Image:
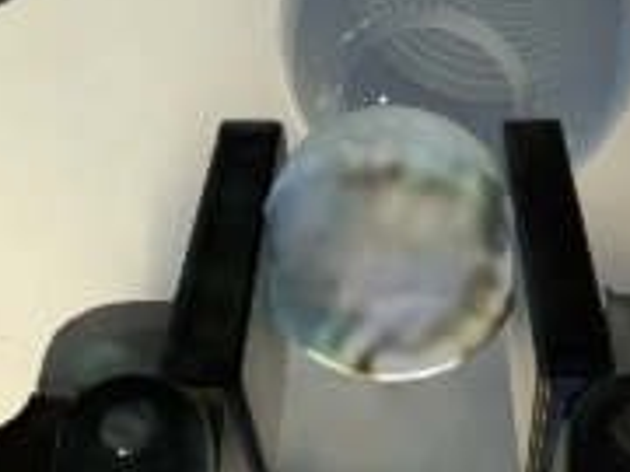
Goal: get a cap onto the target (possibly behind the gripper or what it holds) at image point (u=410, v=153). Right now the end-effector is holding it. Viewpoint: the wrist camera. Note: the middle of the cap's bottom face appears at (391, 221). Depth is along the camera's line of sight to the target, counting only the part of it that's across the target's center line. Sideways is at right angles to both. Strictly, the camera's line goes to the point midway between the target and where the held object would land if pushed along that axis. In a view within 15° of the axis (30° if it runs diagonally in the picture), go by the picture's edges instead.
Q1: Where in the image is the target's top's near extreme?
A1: (443, 69)
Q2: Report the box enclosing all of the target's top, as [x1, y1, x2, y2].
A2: [315, 63, 507, 236]
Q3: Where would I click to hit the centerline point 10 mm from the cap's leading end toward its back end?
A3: (389, 255)
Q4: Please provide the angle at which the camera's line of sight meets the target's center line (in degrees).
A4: 27 degrees
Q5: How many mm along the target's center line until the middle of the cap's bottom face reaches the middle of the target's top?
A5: 13.4 mm
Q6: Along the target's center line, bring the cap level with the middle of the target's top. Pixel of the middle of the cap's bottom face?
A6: (411, 170)
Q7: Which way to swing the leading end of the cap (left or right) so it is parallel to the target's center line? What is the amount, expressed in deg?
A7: right, 6 degrees
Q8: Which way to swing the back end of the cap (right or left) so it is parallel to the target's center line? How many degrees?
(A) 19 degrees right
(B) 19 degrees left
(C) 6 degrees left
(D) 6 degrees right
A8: C
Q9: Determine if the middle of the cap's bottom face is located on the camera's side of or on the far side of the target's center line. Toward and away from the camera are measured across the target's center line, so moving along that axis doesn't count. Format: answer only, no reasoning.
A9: far side
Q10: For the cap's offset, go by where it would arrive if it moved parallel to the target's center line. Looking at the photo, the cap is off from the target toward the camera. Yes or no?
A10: No
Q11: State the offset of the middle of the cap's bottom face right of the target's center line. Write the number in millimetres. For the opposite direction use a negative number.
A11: 0.9
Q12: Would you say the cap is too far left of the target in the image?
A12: No
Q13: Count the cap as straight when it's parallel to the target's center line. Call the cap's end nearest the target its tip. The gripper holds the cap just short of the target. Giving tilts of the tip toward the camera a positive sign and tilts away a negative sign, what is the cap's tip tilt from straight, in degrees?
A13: -12°
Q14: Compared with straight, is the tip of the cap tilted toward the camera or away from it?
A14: The tip is tilted 12° away from the camera.
